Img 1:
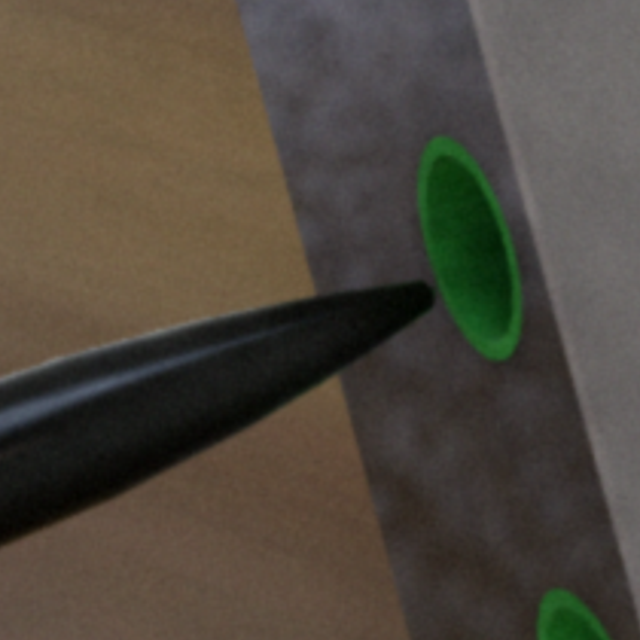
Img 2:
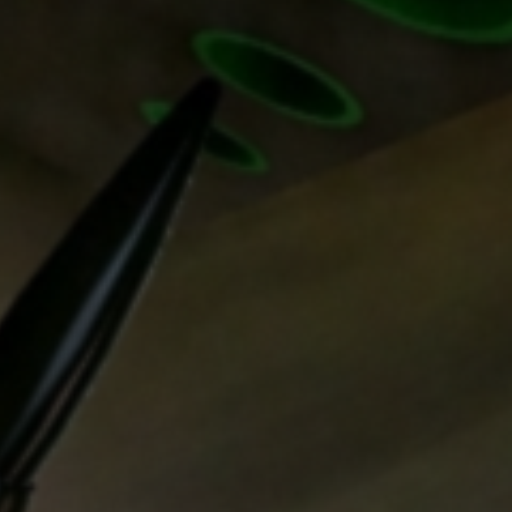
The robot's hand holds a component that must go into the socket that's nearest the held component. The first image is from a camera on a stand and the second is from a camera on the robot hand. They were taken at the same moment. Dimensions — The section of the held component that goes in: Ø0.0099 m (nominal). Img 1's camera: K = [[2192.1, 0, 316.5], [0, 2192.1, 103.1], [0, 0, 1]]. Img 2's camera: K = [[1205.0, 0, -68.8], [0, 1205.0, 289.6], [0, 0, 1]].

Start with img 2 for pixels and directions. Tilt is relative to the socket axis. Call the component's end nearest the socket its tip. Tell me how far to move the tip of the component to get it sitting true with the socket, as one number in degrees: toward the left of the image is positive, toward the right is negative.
3.1°
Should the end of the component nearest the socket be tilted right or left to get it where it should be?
left
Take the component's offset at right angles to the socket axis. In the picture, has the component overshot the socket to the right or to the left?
It has overshot to the left.
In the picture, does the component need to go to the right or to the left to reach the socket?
It needs to go to the right.
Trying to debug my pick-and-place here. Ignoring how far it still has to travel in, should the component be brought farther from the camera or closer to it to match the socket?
Closer
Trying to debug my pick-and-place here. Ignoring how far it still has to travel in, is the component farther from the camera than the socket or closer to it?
Farther
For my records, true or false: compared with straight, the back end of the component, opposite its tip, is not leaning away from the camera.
False
